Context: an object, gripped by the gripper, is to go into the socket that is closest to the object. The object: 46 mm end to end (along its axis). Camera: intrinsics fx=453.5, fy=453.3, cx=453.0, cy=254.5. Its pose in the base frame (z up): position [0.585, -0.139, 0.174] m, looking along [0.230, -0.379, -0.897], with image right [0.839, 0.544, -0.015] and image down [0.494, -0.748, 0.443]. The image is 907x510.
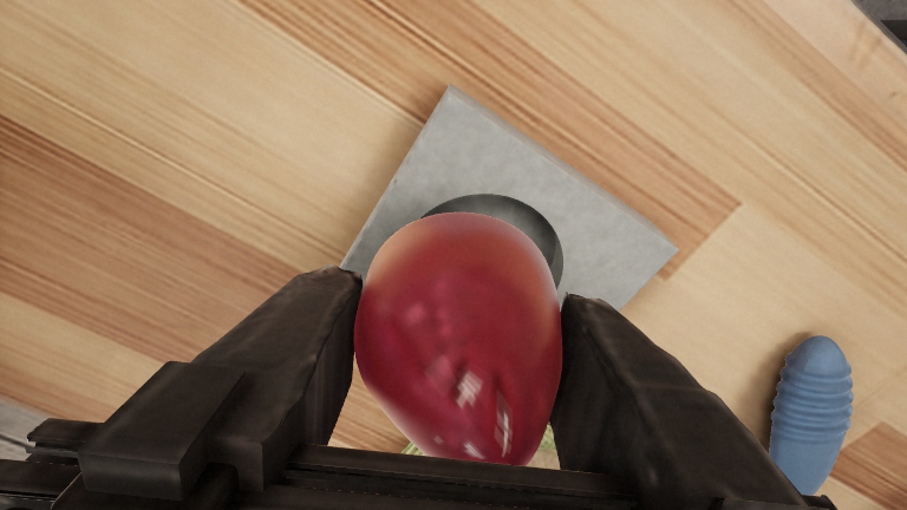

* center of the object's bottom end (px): (458, 295)
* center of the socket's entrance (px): (480, 270)
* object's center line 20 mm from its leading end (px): (457, 351)
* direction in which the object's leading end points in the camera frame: [0.02, -0.45, 0.89]
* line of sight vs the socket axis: 28 degrees
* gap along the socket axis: 16.8 mm
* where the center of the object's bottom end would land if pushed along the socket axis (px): (459, 262)
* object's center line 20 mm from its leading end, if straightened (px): (458, 351)
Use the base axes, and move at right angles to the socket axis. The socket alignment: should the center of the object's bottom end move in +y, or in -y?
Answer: +y
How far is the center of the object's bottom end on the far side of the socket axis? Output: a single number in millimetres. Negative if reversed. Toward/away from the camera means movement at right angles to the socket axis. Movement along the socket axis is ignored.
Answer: -2.8
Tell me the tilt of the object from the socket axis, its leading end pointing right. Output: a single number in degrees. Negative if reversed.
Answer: 1
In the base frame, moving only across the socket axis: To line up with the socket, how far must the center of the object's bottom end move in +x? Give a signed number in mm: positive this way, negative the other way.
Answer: 6.1
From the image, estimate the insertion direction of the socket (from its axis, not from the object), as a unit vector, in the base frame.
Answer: [0.00, 0.00, -1.00]
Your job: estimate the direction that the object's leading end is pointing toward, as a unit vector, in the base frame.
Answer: [0.00, 0.01, -1.00]
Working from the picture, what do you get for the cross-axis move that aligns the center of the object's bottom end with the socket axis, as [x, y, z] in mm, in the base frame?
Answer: [6.1, 1.0, 0.0]
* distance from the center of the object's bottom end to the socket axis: 6.2 mm
